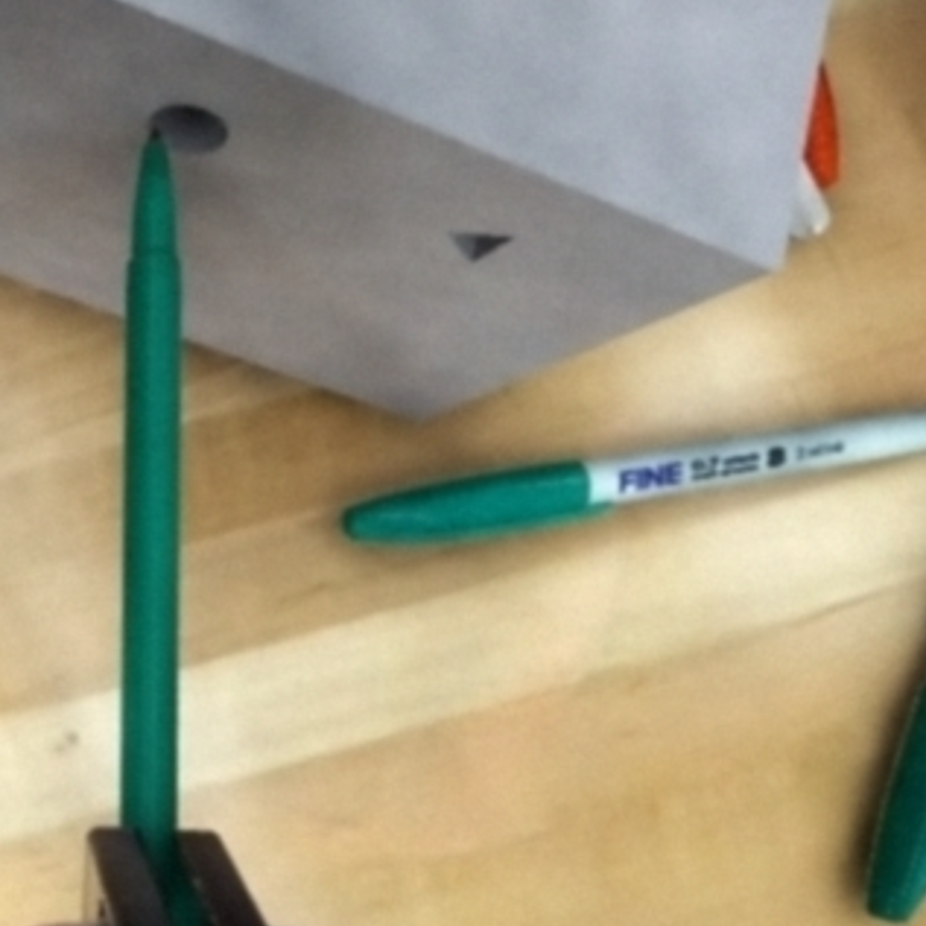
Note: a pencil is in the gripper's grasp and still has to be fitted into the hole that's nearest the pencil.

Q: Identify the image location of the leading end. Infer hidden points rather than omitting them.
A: (155, 127)
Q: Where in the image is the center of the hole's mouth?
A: (187, 130)
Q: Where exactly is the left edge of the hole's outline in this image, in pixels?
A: (147, 122)
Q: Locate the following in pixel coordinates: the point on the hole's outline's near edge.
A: (194, 106)
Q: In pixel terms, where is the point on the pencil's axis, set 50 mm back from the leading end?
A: (152, 450)
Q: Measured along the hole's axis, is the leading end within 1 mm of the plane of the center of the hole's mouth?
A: yes
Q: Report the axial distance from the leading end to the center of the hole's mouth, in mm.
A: 0 mm
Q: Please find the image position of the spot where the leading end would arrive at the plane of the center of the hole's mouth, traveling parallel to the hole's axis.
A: (155, 126)
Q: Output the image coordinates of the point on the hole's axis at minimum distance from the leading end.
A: (187, 131)
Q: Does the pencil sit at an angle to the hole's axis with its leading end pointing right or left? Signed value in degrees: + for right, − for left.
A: -12
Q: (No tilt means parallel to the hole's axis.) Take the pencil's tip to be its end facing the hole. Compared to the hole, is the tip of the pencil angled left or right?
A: Left.
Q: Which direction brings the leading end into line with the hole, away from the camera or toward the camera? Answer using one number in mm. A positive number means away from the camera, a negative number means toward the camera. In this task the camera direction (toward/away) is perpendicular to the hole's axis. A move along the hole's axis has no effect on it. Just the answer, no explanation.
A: -1
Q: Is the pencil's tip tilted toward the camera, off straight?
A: Yes.
